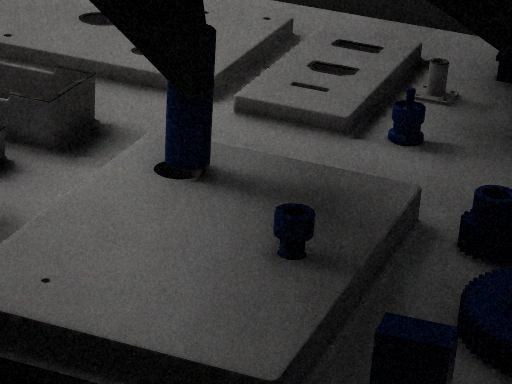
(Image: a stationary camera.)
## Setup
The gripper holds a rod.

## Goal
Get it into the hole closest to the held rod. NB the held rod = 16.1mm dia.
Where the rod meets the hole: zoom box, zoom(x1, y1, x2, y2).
zoom(120, 80, 230, 190)
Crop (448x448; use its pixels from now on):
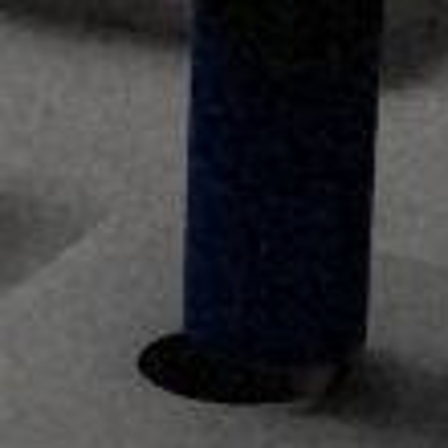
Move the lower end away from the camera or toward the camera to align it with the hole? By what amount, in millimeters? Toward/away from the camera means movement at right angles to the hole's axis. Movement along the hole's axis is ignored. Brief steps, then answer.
Lower end at (274, 333), hole at (236, 364)
Gap along the axis ≈ 2.7 mm
Pushed straight in, it lands at (272, 363)
Its miss has a component of 3.9 px away from the camera
Scale that way ≈ 4.5 px/mm
Offset = 3.9 / 4.5 = 0.9 mm
=> toward, 0.9 mm
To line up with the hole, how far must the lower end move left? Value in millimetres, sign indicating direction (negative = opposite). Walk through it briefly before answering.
Lower end at (274, 333), hole at (236, 364)
Gap along the axis ≈ 2.7 mm
Pushed straight in, it lands at (272, 363)
Its miss has a component of 36.3 px right
Scale that way ≈ 11.56 px/mm
Offset = 36.3 / 11.56 = 3.1 mm
=> 3.1
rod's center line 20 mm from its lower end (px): (283, 118)
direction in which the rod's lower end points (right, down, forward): [-0.06, 0.91, 0.41]
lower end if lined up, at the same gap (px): (237, 335)
